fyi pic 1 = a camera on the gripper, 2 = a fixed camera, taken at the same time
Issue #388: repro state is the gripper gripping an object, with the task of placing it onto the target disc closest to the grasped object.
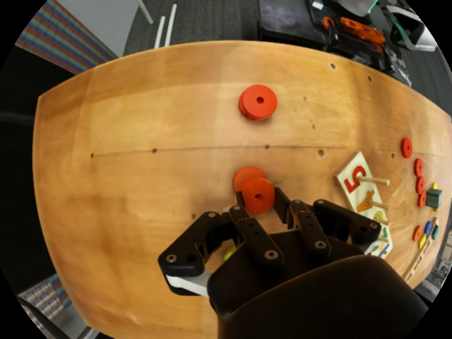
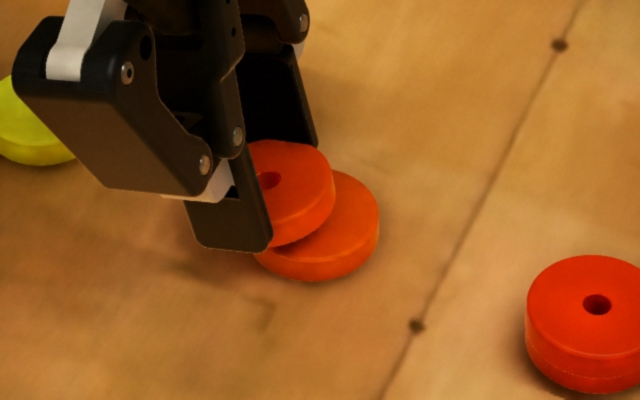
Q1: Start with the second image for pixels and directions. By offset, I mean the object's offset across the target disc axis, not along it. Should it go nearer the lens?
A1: No
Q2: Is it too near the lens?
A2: Yes
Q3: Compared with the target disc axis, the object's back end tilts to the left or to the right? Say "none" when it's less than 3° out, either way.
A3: left
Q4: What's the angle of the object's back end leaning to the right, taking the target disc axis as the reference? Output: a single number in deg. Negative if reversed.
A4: -8.1
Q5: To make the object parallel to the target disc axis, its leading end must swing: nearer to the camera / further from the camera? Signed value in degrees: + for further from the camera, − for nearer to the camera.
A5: 2.7
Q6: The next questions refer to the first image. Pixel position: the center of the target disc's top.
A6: (250, 184)
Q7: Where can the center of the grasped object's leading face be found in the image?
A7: (256, 194)
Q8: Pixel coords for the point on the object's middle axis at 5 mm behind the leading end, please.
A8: (257, 196)
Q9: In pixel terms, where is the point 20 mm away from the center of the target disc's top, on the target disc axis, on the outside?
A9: (253, 187)
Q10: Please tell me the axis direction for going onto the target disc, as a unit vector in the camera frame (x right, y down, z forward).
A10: [0.00, -0.05, 1.00]
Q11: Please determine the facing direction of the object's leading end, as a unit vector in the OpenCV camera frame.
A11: [-0.02, -0.20, 0.98]
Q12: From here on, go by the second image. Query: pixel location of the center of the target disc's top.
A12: (312, 212)
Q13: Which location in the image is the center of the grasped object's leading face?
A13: (272, 204)
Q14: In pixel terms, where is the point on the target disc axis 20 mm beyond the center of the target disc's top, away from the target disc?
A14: (311, 161)
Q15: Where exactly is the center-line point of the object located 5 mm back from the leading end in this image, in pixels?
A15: (269, 191)
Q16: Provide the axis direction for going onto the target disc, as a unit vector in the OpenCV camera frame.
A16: [0.01, 0.71, 0.71]
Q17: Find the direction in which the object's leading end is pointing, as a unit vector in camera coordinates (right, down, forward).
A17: [0.15, 0.73, 0.67]
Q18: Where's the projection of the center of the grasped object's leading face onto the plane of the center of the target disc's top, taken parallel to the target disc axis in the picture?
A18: (272, 216)
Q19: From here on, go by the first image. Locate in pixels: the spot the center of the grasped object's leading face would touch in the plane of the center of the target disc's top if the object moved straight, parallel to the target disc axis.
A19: (256, 193)
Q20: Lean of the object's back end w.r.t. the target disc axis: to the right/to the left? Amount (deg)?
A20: right, 1.1°
